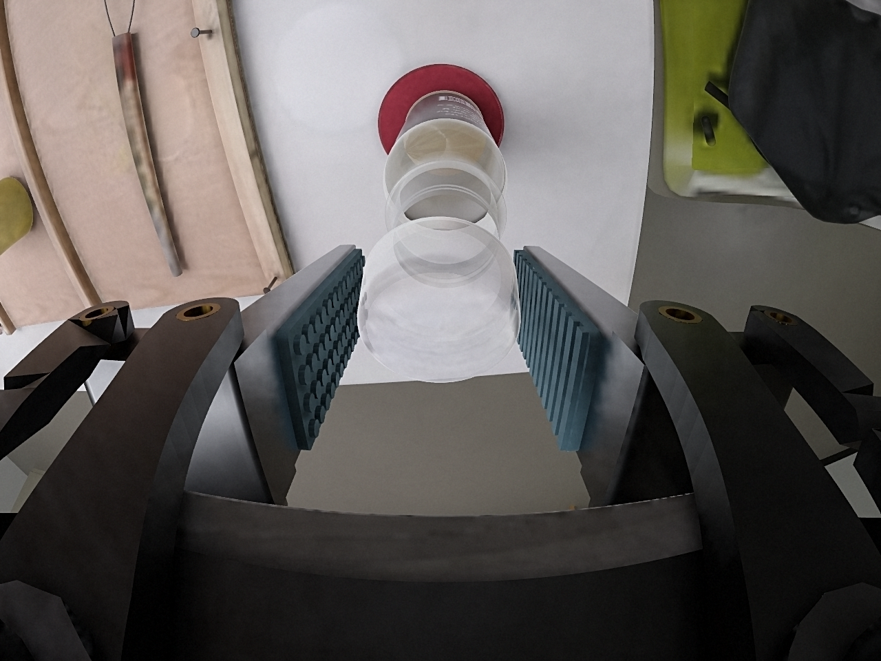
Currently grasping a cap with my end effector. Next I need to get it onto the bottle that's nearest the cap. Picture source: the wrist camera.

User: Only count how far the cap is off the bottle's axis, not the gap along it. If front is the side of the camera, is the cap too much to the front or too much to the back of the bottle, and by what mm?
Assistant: Too much to the back, 4.5 mm.
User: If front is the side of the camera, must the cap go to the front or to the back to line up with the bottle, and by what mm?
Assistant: To the front, 4.5 mm.
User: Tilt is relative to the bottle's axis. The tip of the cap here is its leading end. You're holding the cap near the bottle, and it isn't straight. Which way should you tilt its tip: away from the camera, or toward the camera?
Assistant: away
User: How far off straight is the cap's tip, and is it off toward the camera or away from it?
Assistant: 3°, toward the camera
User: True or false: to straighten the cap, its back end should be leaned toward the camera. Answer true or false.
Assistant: true
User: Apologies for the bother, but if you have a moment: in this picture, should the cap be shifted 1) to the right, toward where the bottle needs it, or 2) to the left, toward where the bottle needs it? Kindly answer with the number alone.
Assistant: 1
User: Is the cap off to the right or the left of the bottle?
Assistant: It's off to the left.
